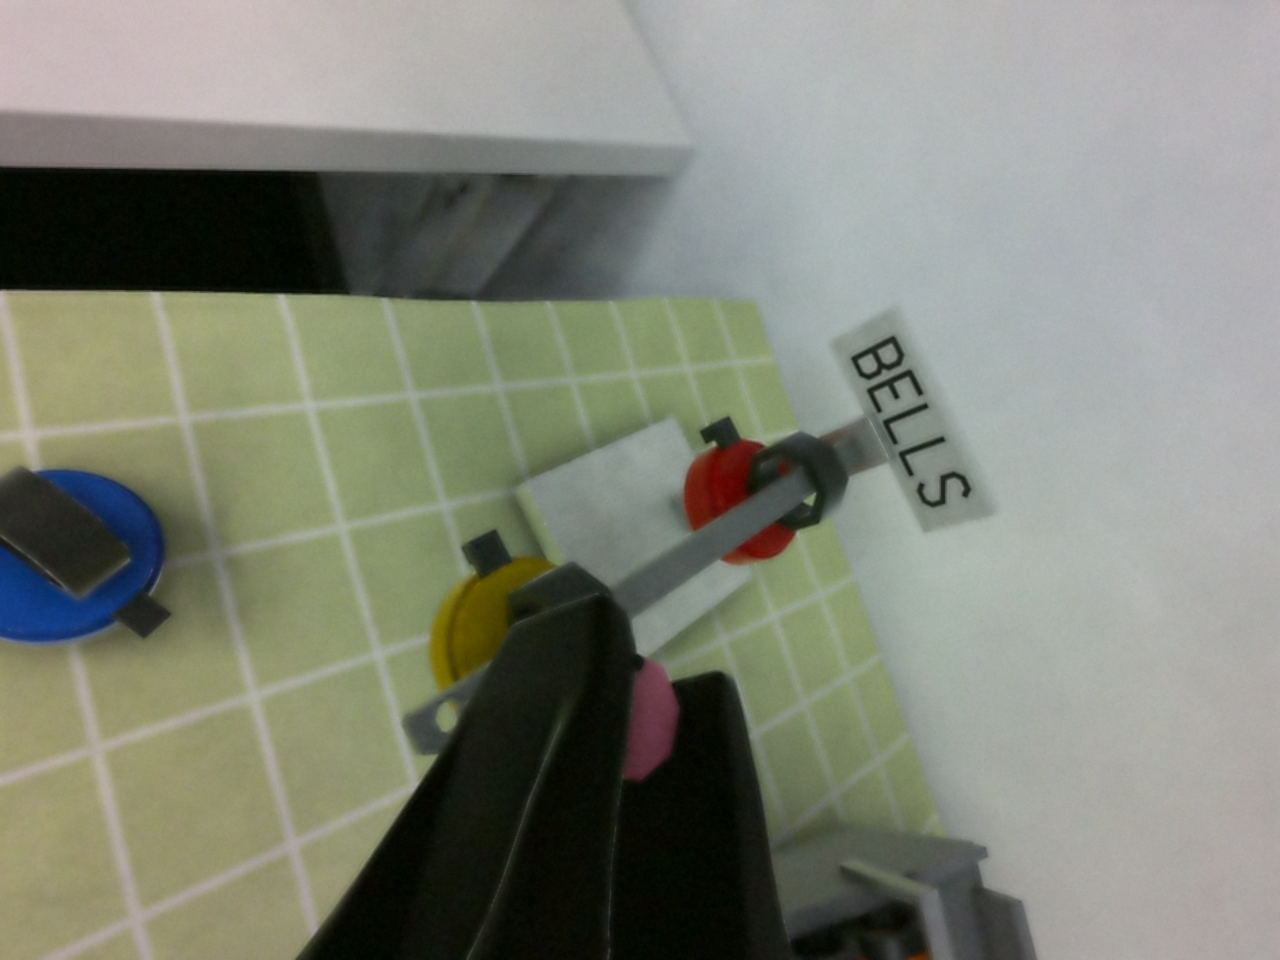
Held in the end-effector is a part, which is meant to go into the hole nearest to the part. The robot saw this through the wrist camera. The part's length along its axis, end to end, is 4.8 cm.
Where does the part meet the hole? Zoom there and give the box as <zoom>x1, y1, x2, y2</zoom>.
<zoom>370, 660, 480, 770</zoom>
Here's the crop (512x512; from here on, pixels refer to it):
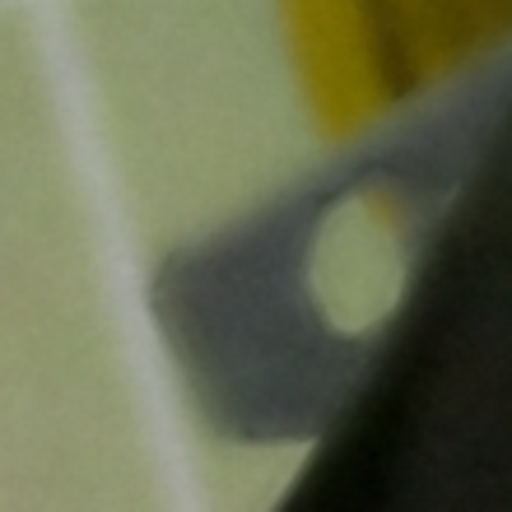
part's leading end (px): (419, 243)
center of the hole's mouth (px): (389, 260)
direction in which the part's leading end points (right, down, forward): [-0.67, 0.24, 0.70]
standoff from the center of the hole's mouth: 12.6 mm
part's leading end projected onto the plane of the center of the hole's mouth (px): (308, 248)
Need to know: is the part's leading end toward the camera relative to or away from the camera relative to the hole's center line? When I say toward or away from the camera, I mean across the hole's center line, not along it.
toward
